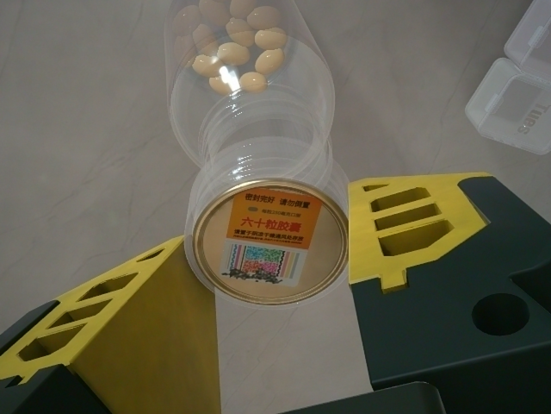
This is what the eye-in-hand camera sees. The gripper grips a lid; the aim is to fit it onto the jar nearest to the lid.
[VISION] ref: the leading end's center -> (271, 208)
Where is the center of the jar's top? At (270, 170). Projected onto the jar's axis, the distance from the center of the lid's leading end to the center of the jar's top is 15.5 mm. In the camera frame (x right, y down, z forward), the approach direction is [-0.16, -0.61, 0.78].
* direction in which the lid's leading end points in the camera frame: [-0.02, -0.57, 0.82]
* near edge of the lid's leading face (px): (253, 137)
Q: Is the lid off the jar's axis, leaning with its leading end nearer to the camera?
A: no
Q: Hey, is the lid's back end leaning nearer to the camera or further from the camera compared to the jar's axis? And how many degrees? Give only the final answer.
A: nearer, 5 degrees
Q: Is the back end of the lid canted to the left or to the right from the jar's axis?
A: left
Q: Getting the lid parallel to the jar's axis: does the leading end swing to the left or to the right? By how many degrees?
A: left, 7 degrees
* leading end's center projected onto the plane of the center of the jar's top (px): (262, 171)
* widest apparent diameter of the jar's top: 129 px
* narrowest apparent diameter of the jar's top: 105 px
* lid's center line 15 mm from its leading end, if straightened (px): (282, 250)
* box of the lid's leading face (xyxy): [189, 135, 353, 270]
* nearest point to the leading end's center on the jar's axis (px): (280, 206)
